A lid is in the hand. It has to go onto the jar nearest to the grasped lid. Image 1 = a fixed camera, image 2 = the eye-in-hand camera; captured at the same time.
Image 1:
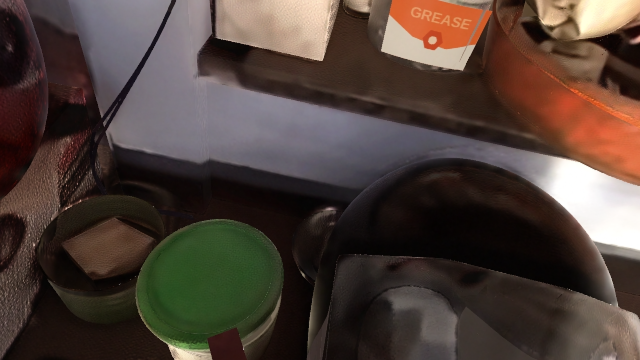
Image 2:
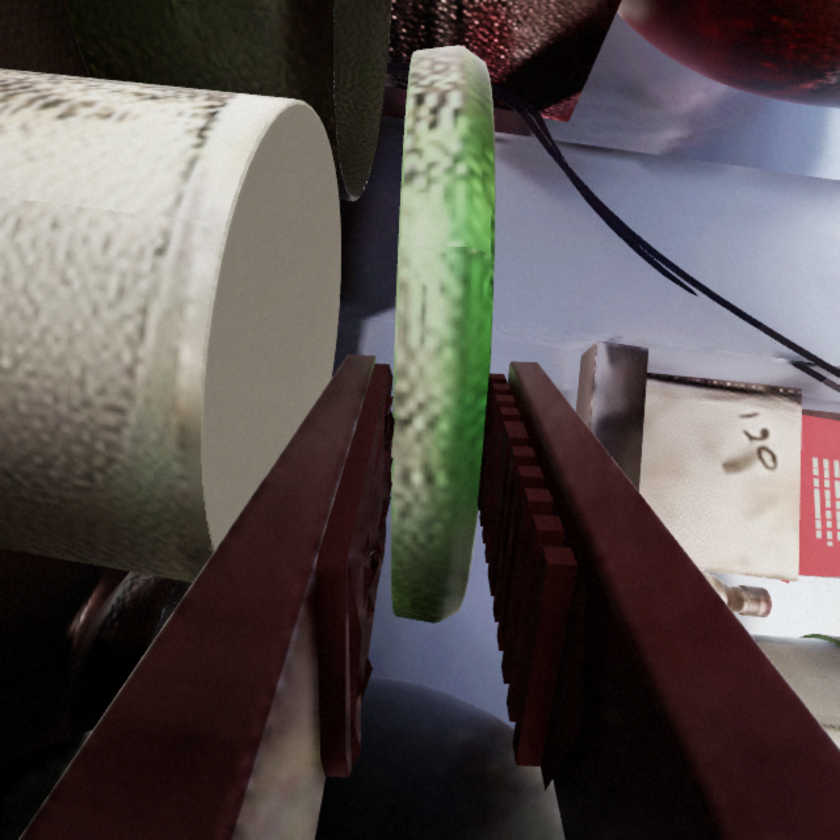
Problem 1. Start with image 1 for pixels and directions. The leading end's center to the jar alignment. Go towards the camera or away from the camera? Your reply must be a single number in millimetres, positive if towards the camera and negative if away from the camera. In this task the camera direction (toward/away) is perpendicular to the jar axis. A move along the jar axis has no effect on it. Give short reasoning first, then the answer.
Image 1: leading end at (213, 282), jar at (220, 291)
Image 2: leading end at (406, 350), jar at (295, 357)
Let g be the gap along the axis, d the offset away from image 1's camera, and s the offset to the right in image 1
s ≈ -5.9 mm
In image 1 it looks 8.7 mm out along the axis: 0.47 g + 0.88 d + 0.01 s = 8.7
In image 2 it looks 25.1 mm out along the axis: 0.97 g + 0.23 d + 0.03 s = 25.1
Solving: g = 27.1 mm, d = -4.5 mm
Answer: -4.5
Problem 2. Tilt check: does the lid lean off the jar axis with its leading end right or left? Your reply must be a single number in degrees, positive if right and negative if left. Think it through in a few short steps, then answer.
Leading end at (213, 282)
10 mm back along its center line: (211, 276)
If it were straight, that would be at (212, 276)
The difference has a component of 1.2 px left
At about 1.24 px/mm, that's 1.2 / 1.24 = 1.0 mm
Its back end leans asin(1.0 / 10) = 6° that way, so its leading end points right
Answer: +6
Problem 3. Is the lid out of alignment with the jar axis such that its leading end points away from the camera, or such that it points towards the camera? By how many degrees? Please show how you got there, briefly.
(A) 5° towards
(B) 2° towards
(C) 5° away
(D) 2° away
Leading end at (213, 282)
10 mm back along its center line: (211, 276)
If it were straight, that would be at (212, 276)
The difference has a component of 0.3 px away from the camera
At about 1.05 px/mm, that's 0.3 / 1.05 = 0.3 mm
Its back end leans asin(0.3 / 10) = 2° that way, so its leading end points towards the camera
Answer: B
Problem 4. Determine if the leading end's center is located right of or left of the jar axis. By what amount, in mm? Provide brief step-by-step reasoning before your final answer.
Leading end at (213, 282), jar at (220, 291)
Gap along the axis ≈ 27.0 mm
Pushed straight on, it lands at (214, 297)
Its miss has a component of 6.7 px left
Scale that way ≈ 1.14 px/mm
Offset = 6.7 / 1.14 = 5.9 mm
Answer: left, 5.9 mm
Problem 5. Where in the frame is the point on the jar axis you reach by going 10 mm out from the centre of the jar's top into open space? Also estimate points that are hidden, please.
(220, 286)
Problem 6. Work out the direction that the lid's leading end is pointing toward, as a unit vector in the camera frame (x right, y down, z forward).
[-0.05, 0.69, 0.72]
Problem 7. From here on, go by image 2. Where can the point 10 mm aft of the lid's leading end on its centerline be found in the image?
(448, 352)
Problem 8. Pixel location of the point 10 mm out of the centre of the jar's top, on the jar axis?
(335, 363)
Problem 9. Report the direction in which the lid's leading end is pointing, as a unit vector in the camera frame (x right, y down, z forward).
[-1.00, -0.04, 0.00]
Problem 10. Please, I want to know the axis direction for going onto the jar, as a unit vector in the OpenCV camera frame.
[-0.99, -0.14, 0.01]
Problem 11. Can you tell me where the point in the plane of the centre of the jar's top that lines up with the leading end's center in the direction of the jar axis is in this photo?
(293, 334)
